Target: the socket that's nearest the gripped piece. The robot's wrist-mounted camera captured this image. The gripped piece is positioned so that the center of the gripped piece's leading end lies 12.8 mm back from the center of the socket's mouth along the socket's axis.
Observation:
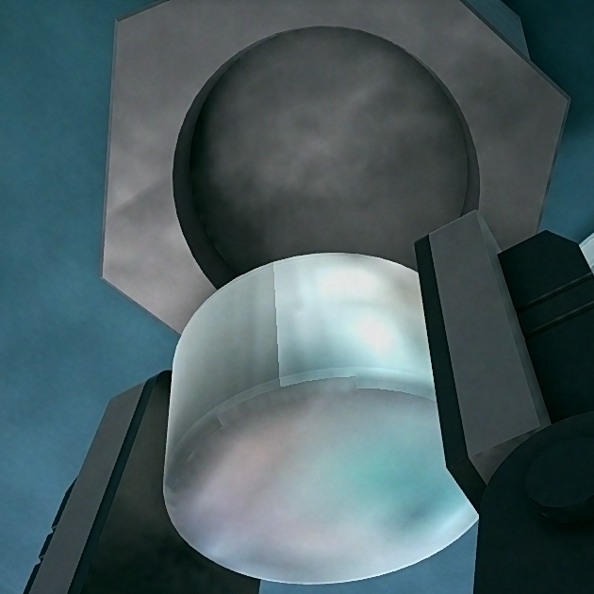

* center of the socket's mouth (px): (326, 191)
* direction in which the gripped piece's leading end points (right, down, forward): [-0.12, -0.71, 0.70]
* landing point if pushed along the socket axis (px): (325, 324)
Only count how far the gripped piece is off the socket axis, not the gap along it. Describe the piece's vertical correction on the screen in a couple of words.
Move it up
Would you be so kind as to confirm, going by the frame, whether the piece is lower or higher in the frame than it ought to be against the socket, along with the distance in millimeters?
Lower, 16.2 mm
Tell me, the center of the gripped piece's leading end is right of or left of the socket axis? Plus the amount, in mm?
left, 0.3 mm
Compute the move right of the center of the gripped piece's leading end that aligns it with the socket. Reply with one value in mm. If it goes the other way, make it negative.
0.3
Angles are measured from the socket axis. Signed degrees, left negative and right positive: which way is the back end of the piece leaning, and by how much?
+6.6°
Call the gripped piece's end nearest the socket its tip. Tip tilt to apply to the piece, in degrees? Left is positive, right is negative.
-6.6°
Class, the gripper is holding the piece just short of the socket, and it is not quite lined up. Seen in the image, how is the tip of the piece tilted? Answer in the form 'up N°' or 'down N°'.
up 24.2°
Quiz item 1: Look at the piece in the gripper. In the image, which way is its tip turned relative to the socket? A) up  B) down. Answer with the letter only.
A
